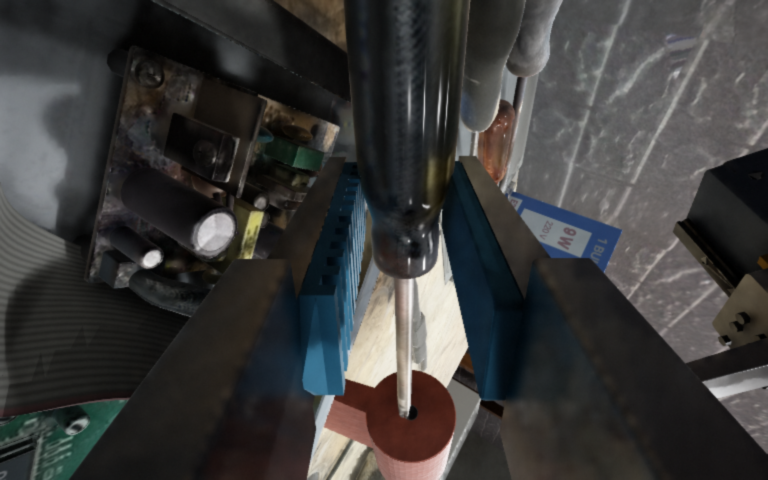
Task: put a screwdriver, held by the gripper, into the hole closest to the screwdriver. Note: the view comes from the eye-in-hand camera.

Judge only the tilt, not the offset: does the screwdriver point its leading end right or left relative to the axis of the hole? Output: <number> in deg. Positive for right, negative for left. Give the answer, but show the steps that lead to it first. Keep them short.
Leading end at (404, 416)
50 mm back along its center line: (404, 356)
If it were straight, that would be at (401, 364)
The difference has a component of 3.2 px right
At about 3.02 px/mm, that's 3.2 / 3.02 = 1.1 mm
Its back end leans asin(1.1 / 50) = 1° that way, so its leading end points left
Answer: -1

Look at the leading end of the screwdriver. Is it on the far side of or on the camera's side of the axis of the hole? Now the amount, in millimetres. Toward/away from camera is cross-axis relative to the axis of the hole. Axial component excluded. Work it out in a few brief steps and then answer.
Leading end at (404, 416), hole at (410, 412)
Gap along the axis ≈ 10.1 mm
Pushed straight in, it lands at (404, 424)
Its miss has a component of 11.4 px towards the camera
Scale that way ≈ 2.34 px/mm
Offset = 11.4 / 2.34 = 4.9 mm
Answer: camera's side, 4.9 mm

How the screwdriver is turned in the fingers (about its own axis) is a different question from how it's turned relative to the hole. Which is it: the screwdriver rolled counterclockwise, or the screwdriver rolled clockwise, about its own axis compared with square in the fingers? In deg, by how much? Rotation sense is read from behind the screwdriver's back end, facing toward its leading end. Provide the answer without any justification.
clockwise, 14 degrees

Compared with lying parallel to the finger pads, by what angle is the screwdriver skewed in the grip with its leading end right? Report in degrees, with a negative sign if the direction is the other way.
+1

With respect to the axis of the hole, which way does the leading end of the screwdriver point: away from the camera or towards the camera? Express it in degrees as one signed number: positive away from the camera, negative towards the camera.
-3

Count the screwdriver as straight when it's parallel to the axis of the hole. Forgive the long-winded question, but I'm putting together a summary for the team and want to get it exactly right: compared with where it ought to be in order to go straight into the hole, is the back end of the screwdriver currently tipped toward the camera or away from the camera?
Away
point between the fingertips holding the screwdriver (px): (401, 194)
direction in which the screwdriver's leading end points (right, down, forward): [0.03, 0.71, 0.71]
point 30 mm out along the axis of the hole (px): (410, 386)
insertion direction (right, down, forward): [0.06, 0.67, 0.74]
